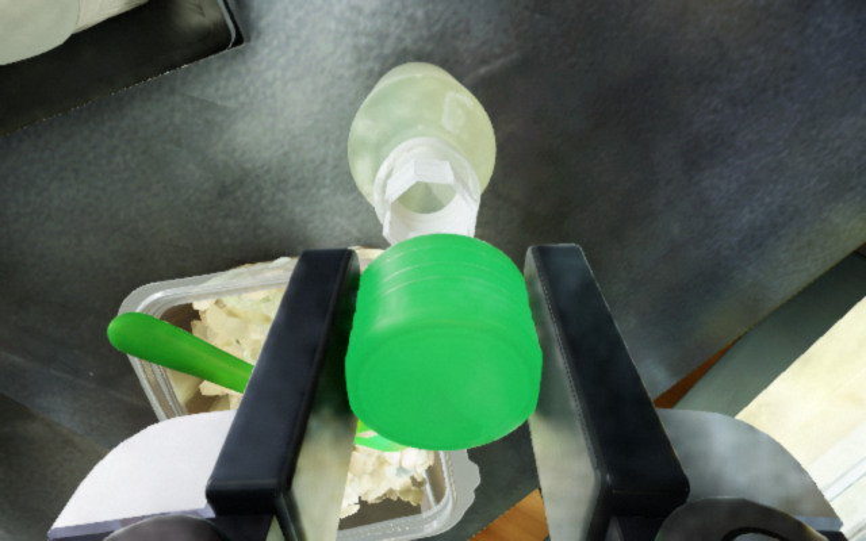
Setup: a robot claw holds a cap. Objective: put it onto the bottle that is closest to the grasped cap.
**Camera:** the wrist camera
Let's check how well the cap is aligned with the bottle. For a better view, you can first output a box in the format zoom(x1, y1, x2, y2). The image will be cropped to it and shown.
zoom(210, 70, 560, 420)
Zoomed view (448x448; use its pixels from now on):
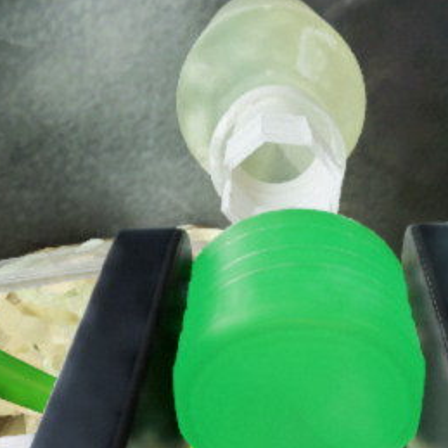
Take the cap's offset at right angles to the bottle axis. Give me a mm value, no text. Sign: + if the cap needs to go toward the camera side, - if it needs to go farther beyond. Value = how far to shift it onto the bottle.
1.7
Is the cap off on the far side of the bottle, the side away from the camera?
Yes
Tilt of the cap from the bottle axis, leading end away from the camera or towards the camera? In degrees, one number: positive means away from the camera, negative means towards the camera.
-9
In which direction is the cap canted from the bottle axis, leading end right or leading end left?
Right
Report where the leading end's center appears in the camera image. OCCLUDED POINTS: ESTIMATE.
(295, 294)
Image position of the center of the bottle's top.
(281, 192)
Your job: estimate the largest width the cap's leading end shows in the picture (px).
215 px
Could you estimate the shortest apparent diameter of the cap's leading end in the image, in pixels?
170 px
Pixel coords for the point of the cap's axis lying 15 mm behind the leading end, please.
(299, 389)
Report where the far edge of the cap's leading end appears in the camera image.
(304, 371)
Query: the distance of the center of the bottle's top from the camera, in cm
10.3 cm
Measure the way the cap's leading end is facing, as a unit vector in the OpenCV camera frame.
[-0.01, -0.57, 0.82]
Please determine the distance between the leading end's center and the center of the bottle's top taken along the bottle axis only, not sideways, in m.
0.0312 m
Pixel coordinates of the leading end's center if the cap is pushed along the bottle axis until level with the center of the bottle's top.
(284, 202)
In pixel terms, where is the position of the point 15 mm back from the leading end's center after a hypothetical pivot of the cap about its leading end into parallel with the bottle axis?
(304, 369)
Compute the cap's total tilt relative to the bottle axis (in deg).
10°
